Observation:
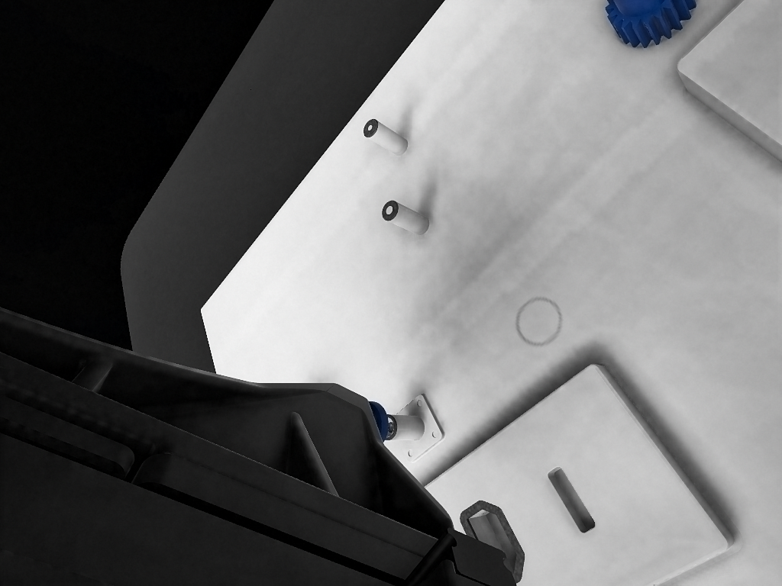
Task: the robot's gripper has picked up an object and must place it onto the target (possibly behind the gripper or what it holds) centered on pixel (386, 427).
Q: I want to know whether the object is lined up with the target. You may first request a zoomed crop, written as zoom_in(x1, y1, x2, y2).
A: zoom_in(340, 380, 440, 480)
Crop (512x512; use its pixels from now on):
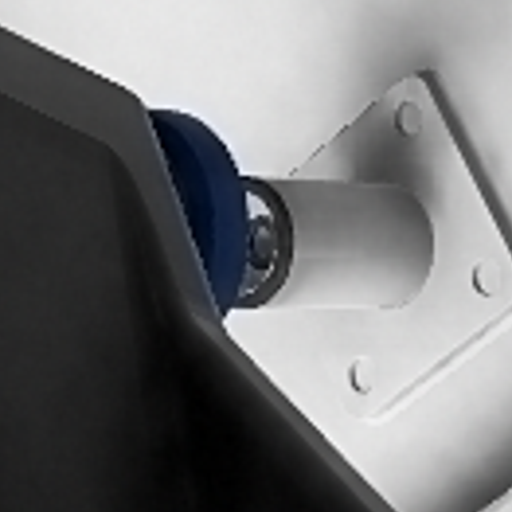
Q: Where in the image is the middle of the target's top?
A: [238, 242]
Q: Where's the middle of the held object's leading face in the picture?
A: [164, 233]
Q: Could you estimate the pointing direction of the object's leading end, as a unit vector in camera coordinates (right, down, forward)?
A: [0.66, 0.21, 0.72]
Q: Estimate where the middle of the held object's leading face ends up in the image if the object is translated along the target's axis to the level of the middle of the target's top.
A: [293, 236]
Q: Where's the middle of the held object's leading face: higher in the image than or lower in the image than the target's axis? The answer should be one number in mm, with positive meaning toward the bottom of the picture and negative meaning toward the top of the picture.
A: -0.4
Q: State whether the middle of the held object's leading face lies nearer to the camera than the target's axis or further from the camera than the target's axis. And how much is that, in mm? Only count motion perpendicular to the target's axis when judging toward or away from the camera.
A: nearer, 4.6 mm
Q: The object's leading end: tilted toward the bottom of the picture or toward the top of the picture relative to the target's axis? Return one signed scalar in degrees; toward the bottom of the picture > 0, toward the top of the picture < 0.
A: 1
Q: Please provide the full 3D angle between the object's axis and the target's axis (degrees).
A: 1°
